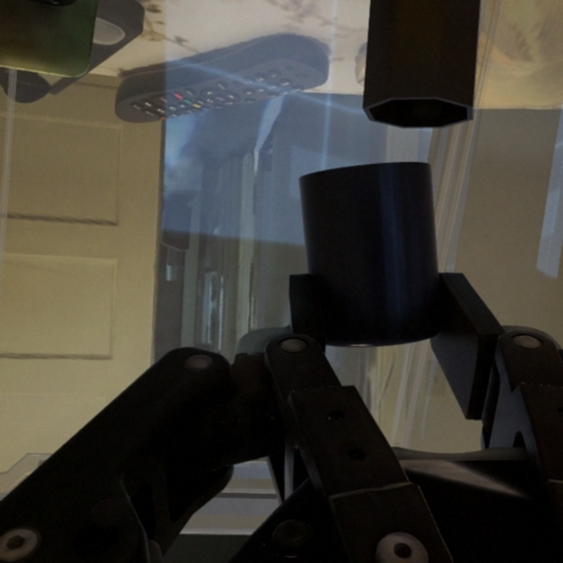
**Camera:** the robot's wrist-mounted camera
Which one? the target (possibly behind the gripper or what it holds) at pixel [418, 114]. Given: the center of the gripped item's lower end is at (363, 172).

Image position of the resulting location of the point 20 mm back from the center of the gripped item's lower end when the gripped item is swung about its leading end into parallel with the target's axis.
(358, 247)
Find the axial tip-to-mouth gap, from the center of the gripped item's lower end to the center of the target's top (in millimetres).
15.0 mm
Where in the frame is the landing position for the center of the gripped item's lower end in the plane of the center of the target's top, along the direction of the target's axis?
(367, 115)
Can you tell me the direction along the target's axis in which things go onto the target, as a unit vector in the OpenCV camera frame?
[0.07, -1.00, 0.02]
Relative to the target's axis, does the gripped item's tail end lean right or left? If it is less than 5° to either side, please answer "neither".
Right
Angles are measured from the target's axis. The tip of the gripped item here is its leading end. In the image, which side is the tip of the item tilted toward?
Left
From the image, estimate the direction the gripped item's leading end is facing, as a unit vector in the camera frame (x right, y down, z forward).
[-0.09, -0.99, -0.05]
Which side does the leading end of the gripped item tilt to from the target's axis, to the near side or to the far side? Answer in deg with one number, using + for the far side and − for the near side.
-5
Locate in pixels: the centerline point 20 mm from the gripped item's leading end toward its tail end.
(370, 248)
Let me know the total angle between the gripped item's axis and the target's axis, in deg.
10°
